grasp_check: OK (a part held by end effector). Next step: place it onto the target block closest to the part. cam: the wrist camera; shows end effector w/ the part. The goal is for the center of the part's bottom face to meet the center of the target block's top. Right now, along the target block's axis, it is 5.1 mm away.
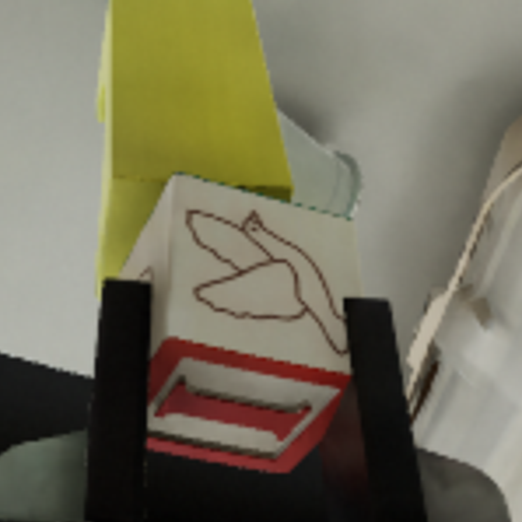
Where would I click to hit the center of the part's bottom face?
(231, 253)

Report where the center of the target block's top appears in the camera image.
(191, 249)

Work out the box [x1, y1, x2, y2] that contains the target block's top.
[94, 176, 296, 309]

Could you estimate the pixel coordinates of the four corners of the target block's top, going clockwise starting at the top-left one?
(110, 176), (296, 188), (262, 309), (94, 302)

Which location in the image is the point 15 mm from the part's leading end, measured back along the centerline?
(231, 330)

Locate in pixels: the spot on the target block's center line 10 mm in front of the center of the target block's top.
(197, 293)

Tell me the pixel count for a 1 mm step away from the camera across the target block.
4.2

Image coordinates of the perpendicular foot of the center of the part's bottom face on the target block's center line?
(194, 271)

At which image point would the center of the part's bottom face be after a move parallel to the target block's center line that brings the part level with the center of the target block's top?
(227, 231)

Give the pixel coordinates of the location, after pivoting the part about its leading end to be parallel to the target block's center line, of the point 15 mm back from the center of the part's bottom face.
(242, 325)

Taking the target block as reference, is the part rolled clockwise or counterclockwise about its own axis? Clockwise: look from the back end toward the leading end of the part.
Clockwise

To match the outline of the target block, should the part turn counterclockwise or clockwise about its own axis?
Counterclockwise

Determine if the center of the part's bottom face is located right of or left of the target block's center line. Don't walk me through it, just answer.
Right

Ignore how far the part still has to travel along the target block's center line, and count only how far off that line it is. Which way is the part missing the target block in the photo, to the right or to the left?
It's missing it to the right.

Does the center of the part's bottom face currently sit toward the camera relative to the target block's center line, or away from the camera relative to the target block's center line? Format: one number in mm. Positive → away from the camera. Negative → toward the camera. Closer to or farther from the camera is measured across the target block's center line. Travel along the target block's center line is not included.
-3.0

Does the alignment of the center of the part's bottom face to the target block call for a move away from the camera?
Yes

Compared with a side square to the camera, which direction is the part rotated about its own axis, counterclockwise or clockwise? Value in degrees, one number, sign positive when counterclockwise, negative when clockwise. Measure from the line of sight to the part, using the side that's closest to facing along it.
-22
